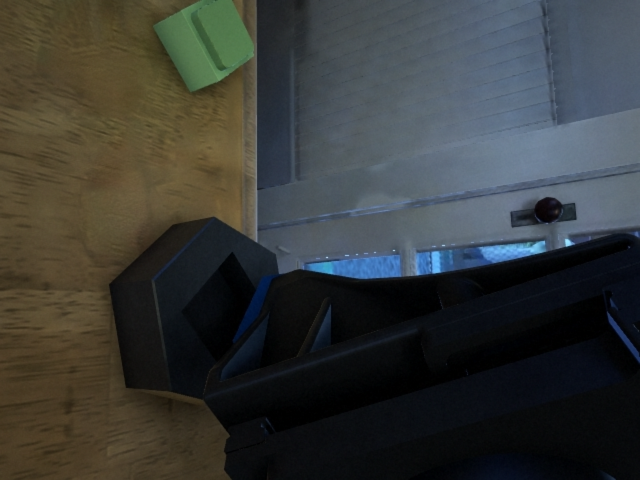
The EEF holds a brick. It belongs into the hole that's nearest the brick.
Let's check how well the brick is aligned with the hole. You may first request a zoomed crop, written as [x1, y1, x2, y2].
[60, 130, 410, 480]
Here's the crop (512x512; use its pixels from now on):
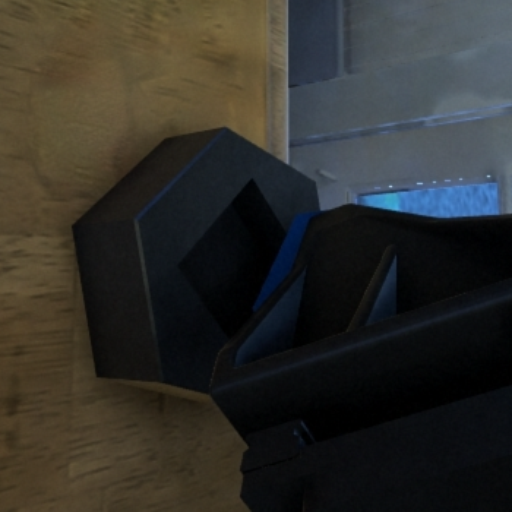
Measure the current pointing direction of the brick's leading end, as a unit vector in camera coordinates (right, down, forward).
[-0.88, 0.15, 0.44]
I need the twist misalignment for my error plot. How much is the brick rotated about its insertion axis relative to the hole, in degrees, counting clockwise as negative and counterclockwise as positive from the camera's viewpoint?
5°
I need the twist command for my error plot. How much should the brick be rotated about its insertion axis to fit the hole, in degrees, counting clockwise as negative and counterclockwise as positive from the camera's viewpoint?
-5°
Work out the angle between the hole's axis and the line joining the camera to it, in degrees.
45
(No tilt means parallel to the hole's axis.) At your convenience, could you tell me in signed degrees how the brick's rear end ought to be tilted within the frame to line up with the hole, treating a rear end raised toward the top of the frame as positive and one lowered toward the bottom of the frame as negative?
-4°
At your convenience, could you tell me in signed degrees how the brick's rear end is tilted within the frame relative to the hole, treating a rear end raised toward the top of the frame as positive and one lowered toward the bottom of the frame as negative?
+4°
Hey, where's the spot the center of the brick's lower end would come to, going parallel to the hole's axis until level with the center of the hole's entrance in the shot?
(246, 301)
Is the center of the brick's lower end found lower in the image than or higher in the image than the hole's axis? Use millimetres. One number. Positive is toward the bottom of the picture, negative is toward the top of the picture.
8.8
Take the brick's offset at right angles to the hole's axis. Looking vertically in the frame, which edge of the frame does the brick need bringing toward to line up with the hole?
The top edge
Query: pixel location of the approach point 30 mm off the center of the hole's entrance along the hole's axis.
(333, 265)
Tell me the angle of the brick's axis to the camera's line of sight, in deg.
57
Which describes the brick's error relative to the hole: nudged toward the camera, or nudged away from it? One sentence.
It's nudged toward the camera.
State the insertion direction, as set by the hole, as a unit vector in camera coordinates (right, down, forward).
[-0.81, 0.11, 0.57]
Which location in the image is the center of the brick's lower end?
(303, 300)
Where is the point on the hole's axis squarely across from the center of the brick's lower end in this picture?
(306, 266)
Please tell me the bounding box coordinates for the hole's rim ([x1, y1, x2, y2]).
[176, 177, 310, 364]
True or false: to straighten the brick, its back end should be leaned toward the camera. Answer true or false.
true
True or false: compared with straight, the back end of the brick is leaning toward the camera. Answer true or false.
false
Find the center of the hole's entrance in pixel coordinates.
(249, 269)
